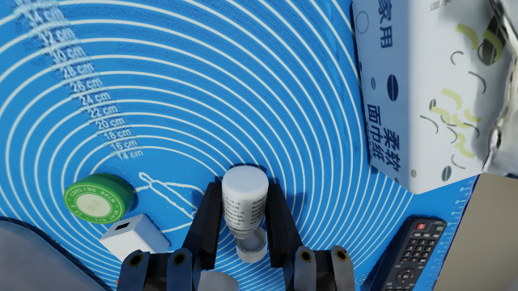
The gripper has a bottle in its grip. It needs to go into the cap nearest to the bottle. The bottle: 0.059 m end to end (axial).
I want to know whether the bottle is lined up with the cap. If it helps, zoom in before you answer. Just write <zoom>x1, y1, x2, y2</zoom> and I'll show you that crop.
<zoom>170, 130, 320, 280</zoom>
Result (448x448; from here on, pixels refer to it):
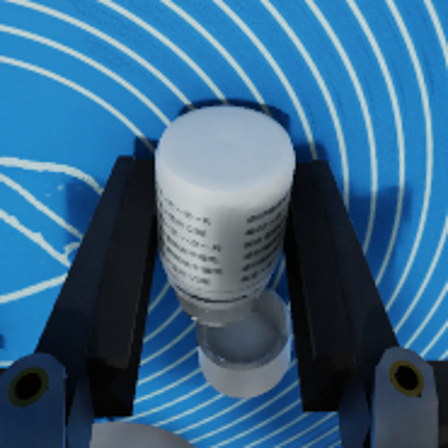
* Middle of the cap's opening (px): (243, 321)
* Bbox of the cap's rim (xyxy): [201, 286, 284, 363]
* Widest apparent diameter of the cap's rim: 84 px
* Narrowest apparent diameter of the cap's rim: 76 px
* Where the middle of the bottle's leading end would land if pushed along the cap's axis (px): (221, 328)
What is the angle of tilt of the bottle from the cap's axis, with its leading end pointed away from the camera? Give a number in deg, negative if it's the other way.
4.7
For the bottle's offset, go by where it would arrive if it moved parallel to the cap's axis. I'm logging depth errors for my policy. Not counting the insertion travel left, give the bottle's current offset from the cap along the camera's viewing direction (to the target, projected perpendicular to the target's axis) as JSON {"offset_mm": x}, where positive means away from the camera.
{"offset_mm": -1.4}
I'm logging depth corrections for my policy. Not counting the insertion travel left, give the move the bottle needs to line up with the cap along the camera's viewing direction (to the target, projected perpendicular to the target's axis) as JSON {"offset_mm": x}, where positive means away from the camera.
{"offset_mm": 1.4}
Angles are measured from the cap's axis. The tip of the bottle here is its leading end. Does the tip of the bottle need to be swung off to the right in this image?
Yes.
